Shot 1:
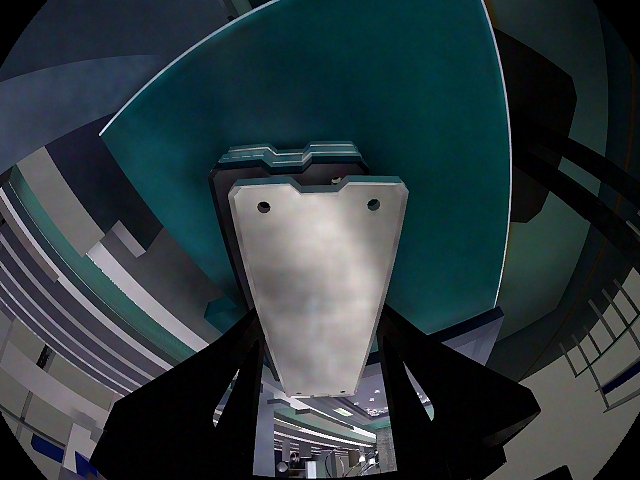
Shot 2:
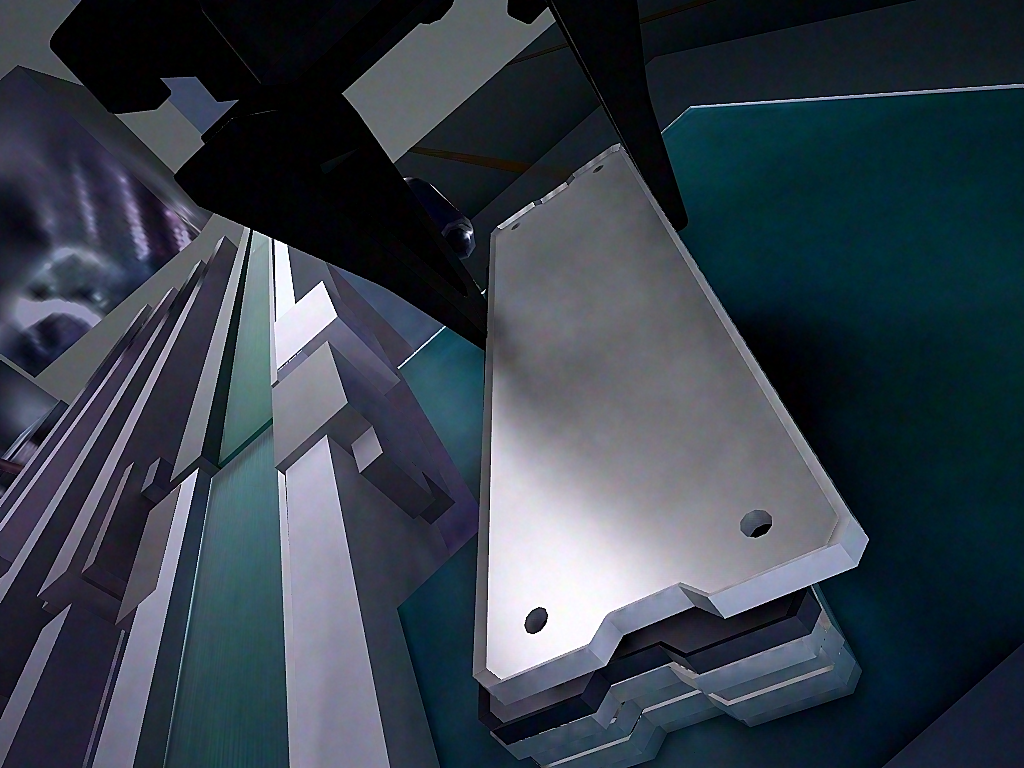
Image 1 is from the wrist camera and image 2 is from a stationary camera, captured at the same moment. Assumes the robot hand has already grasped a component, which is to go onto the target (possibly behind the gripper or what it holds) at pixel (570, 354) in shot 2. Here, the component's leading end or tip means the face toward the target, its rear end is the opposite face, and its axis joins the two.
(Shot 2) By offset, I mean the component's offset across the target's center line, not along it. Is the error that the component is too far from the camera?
No

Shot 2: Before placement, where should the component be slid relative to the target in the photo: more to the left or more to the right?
It should be slid more to the left.
